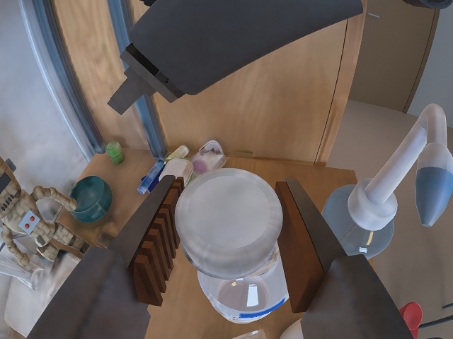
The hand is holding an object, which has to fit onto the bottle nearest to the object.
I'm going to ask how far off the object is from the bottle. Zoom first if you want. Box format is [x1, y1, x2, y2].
[150, 150, 310, 310]
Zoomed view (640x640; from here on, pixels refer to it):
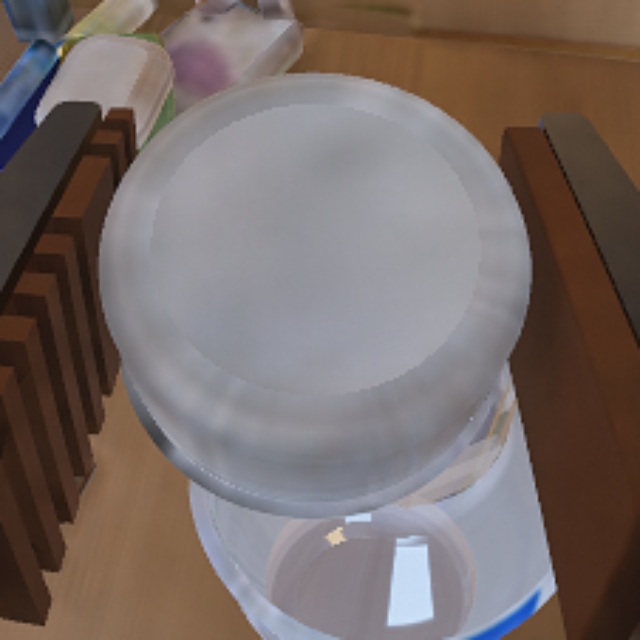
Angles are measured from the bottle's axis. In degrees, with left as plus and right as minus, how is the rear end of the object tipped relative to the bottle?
-3°
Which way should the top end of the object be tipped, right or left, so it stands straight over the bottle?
It should be tipped left.
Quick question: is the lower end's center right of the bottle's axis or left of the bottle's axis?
Left
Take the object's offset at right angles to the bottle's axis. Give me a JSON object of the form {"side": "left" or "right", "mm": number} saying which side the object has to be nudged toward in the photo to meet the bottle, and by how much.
{"side": "right", "mm": 9.3}
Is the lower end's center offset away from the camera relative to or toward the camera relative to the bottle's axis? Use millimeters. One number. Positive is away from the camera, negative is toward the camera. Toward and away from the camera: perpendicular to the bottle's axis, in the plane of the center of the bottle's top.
-6.4
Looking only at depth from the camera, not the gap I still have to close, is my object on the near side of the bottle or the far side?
It's on the near side.
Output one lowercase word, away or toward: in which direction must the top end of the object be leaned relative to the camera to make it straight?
away
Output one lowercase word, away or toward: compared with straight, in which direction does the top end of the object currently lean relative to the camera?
toward
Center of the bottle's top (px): [413, 370]
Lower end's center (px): [311, 333]
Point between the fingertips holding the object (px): [318, 194]
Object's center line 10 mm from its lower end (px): [314, 282]
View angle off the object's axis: 21°
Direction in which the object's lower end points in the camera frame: [-0.01, 0.61, 0.79]
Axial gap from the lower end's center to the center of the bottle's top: 21.6 mm
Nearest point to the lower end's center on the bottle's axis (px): [430, 270]
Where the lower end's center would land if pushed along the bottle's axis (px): [318, 421]
